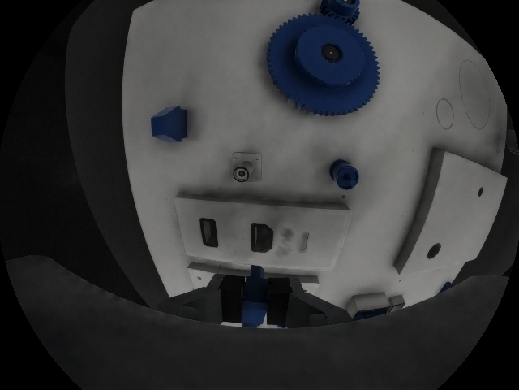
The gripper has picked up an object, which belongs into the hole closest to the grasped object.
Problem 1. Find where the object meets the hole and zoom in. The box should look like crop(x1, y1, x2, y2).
crop(200, 200, 330, 330)
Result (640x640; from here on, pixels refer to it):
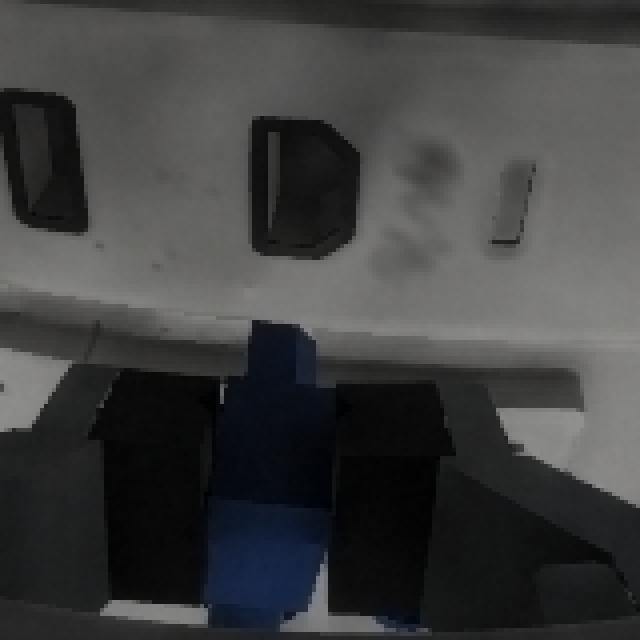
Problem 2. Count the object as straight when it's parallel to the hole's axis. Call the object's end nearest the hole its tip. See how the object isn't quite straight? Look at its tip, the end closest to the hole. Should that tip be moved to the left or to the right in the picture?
Right
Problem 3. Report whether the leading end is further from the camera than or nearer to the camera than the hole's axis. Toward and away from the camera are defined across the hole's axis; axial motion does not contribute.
further
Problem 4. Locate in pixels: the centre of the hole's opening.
[303, 192]
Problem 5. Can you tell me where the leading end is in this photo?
[277, 374]
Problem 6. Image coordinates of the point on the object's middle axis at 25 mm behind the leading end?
[264, 545]
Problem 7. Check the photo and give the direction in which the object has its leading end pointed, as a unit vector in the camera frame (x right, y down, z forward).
[0.04, -0.36, 0.93]
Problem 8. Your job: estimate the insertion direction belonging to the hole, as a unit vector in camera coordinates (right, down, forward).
[0.13, -0.38, 0.92]
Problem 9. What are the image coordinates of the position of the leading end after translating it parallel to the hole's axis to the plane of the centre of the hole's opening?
[299, 259]
